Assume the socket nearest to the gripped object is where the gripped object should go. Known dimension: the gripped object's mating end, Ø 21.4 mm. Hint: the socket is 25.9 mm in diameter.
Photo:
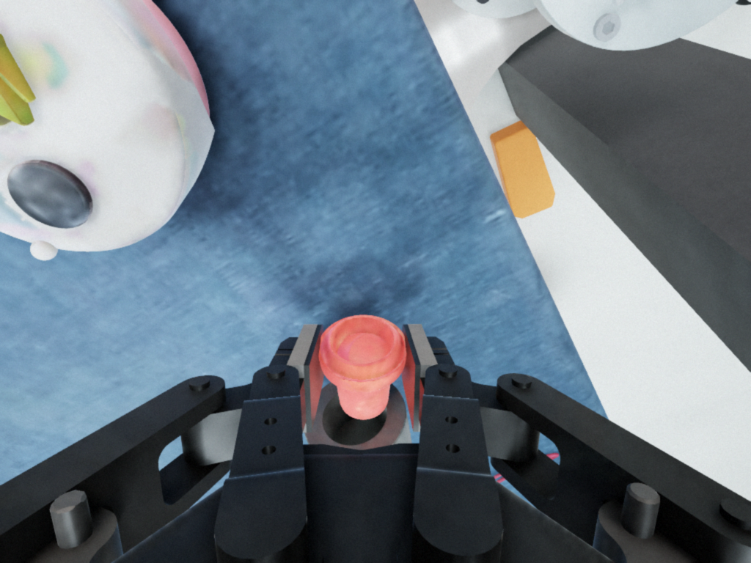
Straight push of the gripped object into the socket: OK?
No. Tilt the gripped object's rear end 8° to the left, pivoting on its leading end. Shift the gripped object 5.1 mm to the left and 2.5 mm nearer to the camera. Then push it straight in.
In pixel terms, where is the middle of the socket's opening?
(354, 414)
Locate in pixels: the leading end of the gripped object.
(363, 400)
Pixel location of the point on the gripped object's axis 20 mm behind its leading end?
(363, 368)
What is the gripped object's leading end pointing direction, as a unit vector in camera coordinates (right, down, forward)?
[0.00, 0.78, 0.63]
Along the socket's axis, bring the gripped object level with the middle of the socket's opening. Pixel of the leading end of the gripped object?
(365, 405)
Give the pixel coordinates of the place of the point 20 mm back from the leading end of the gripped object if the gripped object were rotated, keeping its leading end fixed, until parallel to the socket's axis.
(354, 368)
